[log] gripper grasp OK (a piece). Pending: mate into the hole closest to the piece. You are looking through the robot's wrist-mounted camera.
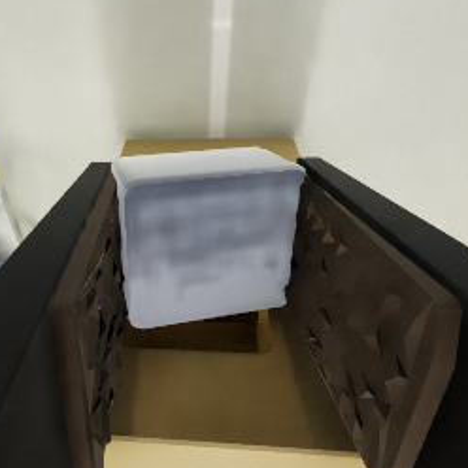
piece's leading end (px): [201, 295]
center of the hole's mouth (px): [184, 309]
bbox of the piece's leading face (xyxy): [118, 265, 293, 334]
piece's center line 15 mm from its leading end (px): [202, 226]
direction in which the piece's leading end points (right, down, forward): [0.03, 0.92, 0.40]
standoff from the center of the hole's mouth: 4.6 mm
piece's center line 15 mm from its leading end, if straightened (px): [202, 238]
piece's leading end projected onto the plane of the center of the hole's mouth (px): [200, 309]
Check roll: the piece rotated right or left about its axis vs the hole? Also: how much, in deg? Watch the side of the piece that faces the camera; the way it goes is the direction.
18.7 degrees right
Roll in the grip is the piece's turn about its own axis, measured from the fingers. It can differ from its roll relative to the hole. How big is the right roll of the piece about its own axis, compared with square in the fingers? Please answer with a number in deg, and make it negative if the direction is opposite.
13.8
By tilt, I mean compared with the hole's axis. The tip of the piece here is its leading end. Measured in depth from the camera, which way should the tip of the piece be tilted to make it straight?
Away from the camera
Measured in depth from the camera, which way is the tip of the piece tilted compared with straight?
Toward the camera
